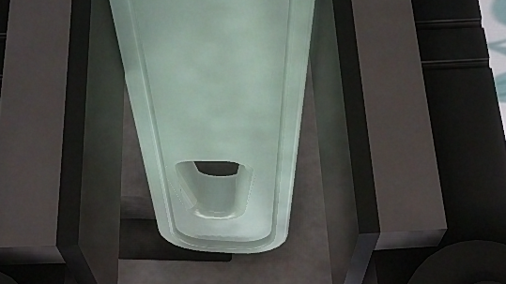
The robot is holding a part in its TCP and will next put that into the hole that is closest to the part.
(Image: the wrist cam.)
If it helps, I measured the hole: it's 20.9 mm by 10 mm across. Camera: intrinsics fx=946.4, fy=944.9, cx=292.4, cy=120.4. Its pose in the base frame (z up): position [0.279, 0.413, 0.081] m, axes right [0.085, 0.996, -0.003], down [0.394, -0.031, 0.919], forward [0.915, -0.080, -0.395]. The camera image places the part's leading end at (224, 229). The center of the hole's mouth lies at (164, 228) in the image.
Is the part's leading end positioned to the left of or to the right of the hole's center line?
Right
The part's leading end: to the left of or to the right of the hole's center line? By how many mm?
Right, 9.1 mm
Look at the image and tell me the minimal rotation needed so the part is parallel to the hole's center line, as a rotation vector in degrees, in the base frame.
[1, 7, 0]
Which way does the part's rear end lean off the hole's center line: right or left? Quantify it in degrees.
Right, 0.7°
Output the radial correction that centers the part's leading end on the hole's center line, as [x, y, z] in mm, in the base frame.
[-1.4, -9.1, -0.2]
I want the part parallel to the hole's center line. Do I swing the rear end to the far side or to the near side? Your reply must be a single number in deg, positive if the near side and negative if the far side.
6.9
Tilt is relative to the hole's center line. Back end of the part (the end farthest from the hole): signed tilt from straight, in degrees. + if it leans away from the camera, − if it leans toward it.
6.9°
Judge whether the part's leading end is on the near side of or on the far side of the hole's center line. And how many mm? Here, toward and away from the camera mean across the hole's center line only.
Near side, 1.3 mm
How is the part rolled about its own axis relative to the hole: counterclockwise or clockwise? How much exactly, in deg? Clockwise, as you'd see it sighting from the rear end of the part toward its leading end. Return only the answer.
Clockwise, 1.5°
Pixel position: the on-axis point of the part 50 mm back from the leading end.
(227, 41)
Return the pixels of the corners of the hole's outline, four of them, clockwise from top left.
(97, 195), (234, 199), (232, 262), (91, 258)
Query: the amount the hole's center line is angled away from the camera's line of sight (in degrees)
17.1°
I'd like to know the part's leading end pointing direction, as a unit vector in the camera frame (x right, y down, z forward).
[-0.07, 0.50, 0.86]
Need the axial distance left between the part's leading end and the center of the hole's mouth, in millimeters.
0.5 mm
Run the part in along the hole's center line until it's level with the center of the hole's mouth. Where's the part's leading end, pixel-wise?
(224, 230)
